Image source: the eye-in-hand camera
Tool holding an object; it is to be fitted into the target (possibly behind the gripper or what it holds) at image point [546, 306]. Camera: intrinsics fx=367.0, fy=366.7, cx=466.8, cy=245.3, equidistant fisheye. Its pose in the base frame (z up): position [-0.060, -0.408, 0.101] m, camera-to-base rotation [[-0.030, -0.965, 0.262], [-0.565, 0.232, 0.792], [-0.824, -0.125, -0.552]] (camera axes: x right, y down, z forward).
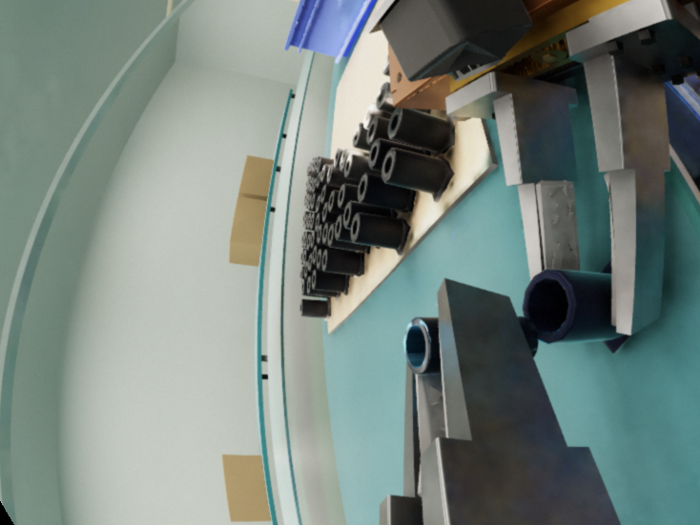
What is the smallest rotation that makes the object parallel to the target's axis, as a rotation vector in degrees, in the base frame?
[-1, 1, 0]
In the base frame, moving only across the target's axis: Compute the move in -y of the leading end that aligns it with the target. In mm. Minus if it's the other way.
8.2
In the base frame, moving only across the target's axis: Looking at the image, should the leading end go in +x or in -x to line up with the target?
+x
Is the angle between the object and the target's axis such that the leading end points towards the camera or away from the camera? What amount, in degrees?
away, 0.6 degrees
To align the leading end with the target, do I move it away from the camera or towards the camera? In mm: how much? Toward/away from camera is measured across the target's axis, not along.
towards, 7.7 mm
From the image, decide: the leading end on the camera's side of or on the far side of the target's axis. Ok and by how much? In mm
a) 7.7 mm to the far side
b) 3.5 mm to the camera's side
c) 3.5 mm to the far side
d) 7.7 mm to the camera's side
a
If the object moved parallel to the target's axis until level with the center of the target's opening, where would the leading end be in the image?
[525, 340]
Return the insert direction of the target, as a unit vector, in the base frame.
[0.00, 0.00, -1.00]
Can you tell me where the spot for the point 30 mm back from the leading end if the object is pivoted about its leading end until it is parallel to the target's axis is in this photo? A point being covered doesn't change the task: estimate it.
[418, 343]
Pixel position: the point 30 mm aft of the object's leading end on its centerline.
[419, 346]
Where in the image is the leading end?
[522, 340]
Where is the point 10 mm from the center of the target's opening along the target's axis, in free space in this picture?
[516, 305]
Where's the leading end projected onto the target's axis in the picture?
[543, 306]
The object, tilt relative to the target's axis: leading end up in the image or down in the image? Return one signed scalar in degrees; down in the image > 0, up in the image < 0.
-1.2
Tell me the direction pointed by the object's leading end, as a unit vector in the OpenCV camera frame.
[0.82, 0.11, 0.56]
